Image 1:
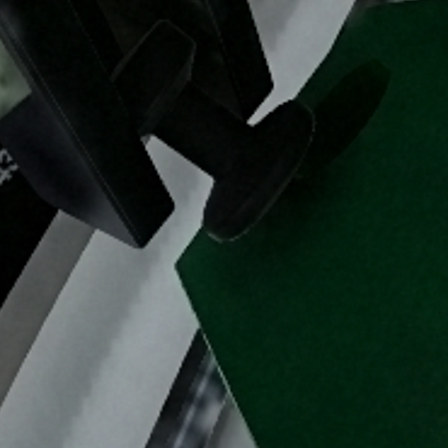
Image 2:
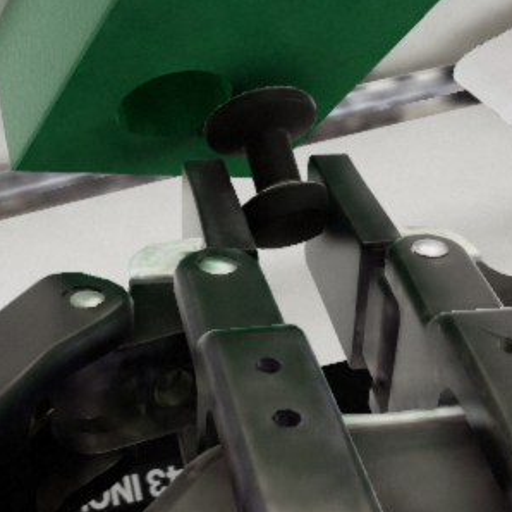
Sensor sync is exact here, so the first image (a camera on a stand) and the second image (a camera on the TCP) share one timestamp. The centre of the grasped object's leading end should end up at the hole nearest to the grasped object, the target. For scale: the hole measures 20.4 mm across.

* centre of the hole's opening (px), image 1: [337, 116]
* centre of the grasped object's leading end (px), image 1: [266, 176]
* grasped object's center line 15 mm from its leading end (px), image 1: [169, 105]
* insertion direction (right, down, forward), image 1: [0.72, 0.57, 0.39]
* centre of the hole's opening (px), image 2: [174, 105]
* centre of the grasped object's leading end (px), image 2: [257, 114]
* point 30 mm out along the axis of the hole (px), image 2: [216, 262]
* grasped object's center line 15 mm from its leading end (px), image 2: [280, 192]
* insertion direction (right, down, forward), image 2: [-0.18, -0.89, 0.41]
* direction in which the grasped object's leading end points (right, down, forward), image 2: [-0.18, -0.91, 0.37]
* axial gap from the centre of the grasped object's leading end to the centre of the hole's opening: 4.9 mm
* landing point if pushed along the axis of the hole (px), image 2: [250, 91]
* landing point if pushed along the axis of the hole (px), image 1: [296, 198]
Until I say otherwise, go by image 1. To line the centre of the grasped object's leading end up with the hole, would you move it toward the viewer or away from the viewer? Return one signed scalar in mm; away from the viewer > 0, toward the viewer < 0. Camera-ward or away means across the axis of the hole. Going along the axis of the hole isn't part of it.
6.8
